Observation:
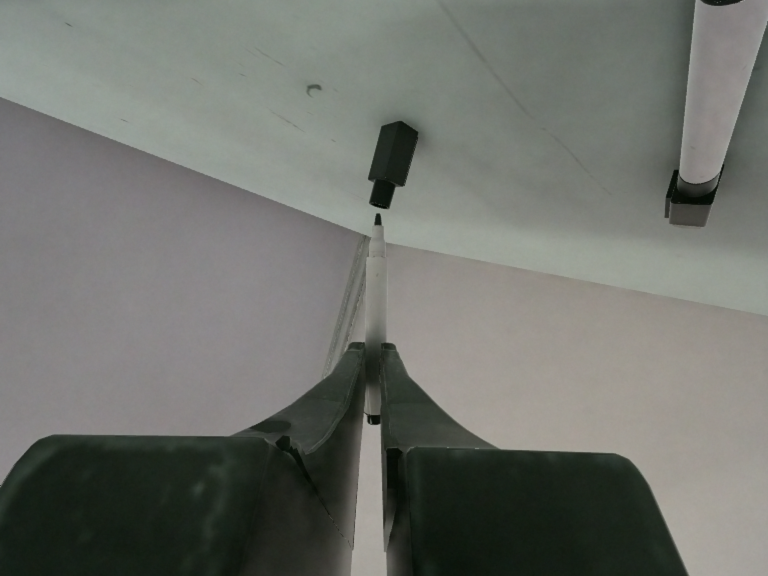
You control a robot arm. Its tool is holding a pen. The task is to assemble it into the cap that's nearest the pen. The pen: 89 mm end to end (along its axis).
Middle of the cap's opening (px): (379, 206)
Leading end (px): (378, 213)
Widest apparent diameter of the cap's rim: 18 px
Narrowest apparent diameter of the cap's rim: 3 px
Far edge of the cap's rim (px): (378, 207)
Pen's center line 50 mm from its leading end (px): (376, 332)
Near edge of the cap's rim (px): (379, 204)
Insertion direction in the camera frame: [0.26, -0.96, -0.04]
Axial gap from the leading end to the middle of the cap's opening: 3 mm
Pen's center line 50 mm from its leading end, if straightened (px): (347, 328)
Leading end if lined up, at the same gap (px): (376, 213)
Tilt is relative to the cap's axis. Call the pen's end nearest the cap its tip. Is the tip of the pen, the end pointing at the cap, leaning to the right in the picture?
No
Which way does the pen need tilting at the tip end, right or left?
Right
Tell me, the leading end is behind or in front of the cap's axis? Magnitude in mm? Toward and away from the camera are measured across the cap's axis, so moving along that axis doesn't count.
Hard to tell from this view: somewhere between 9 mm in front and 1 mm behind. I'd look again from closer, or from another side.
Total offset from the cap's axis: 2 mm
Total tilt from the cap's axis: 14°
